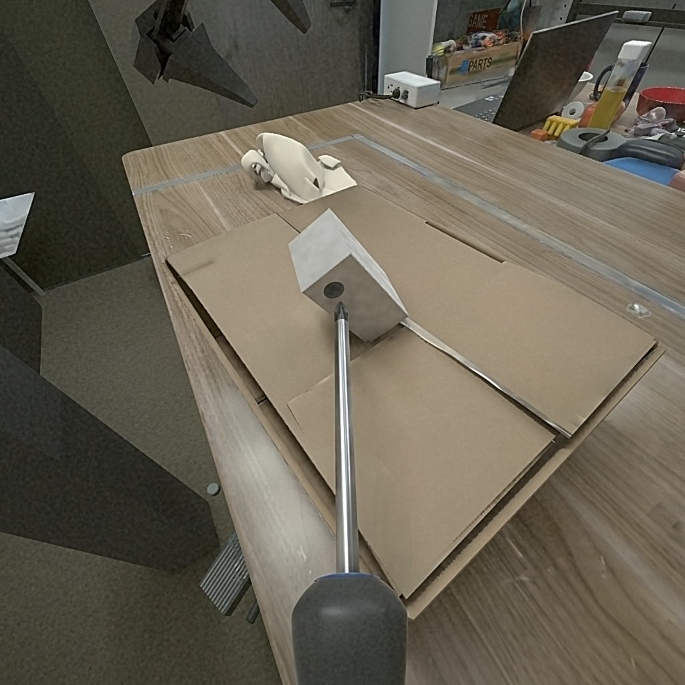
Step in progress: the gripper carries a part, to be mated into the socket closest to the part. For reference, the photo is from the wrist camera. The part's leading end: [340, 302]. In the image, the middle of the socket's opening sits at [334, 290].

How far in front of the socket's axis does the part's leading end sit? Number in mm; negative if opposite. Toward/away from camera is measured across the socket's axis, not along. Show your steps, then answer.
Leading end at [340, 302], socket at [334, 290]
Gap along the axis ≈ 13.1 mm
Pushed straight in, it lands at [333, 284]
Its miss has a component of 5.8 px toward the viewer
Scale that way ≈ 1.57 px/mm
Offset = 5.8 / 1.57 = 3.7 mm
So: 3.7
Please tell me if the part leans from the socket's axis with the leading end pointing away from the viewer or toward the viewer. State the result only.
away
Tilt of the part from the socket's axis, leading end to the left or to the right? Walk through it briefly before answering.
Leading end at [340, 302]
50 mm back along its center line: [343, 396]
If it were straight, that would be at [375, 393]
The difference has a component of 31.2 px to the left
At about 2.8 px/mm, that's 31.2 / 2.8 = 11.1 mm
Its back end leans asin(11.1 / 50) = 13° that way, so its leading end points to the right
So: right
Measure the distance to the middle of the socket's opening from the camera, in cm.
16.3 cm
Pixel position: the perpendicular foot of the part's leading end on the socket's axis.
[340, 308]
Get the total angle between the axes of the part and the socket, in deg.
14
